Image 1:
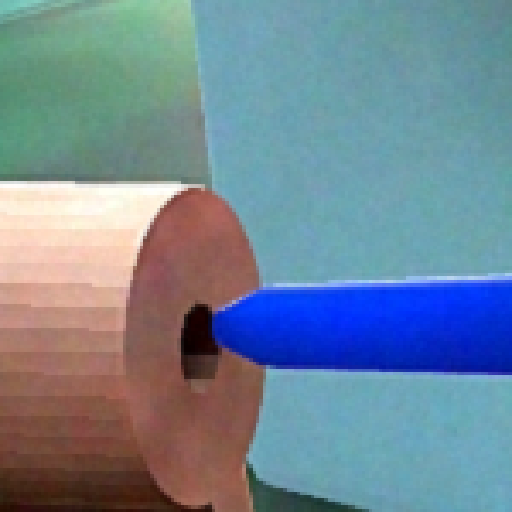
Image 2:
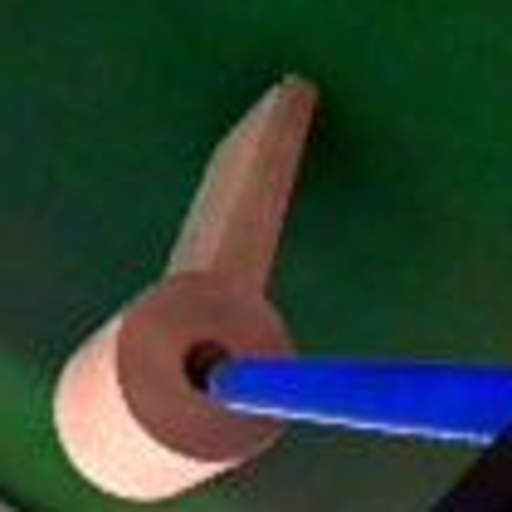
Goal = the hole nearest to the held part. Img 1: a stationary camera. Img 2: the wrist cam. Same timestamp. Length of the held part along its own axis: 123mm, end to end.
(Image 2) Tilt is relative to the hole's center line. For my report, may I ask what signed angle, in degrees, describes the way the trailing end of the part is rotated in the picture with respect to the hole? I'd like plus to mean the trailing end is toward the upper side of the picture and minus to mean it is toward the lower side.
-14°
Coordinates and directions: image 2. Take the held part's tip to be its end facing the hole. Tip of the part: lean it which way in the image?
Right
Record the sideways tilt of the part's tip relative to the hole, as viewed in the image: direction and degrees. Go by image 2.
Left, 12°
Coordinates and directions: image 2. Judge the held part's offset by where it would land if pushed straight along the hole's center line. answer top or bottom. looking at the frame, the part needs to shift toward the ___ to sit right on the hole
top
